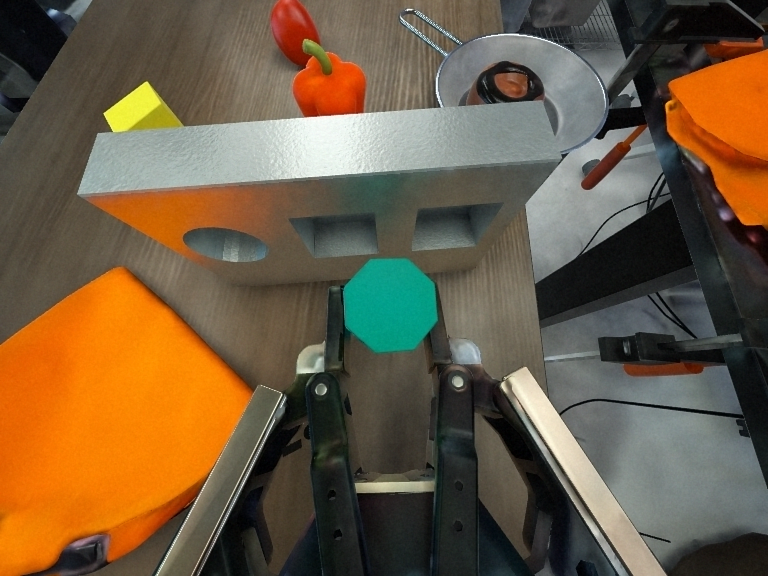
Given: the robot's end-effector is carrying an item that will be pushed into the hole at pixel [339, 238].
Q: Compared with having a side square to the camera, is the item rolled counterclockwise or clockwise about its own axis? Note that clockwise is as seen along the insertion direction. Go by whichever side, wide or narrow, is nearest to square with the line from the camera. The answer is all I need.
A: Clockwise
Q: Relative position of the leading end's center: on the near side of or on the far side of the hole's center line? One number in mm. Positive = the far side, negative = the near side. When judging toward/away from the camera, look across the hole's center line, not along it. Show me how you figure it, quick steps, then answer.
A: Leading end at (381, 268), hole at (339, 238)
Gap along the axis ≈ 18.7 mm
Pushed straight in, it lands at (378, 233)
Its miss has a component of 3.9 px to the near side
Scale that way ≈ 1.0 px/mm
Offset = 3.9 / 1.0 = 3.9 mm
Answer: -3.9
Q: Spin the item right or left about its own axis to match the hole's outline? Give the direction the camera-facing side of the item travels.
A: Left
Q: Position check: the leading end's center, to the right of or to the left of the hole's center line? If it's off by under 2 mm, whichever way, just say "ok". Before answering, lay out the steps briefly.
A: Leading end at (381, 268), hole at (339, 238)
Gap along the axis ≈ 18.7 mm
Pushed straight in, it lands at (378, 233)
Its miss has a component of 38.9 px right
Scale that way ≈ 2.02 px/mm
Offset = 38.9 / 2.02 = 19.3 mm
Answer: Right
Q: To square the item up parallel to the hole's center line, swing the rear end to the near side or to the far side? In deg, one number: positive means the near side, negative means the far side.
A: +11
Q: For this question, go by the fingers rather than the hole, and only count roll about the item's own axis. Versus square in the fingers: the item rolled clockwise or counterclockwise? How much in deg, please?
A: Clockwise, 11°
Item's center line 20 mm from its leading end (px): (383, 310)
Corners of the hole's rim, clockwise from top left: (287, 218), (374, 211), (378, 253), (313, 258)
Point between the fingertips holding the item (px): (383, 290)
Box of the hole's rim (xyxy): [287, 211, 378, 258]
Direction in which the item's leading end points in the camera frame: [-0.06, -0.99, 0.12]
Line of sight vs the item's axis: 79°
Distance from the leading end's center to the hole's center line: 19.7 mm
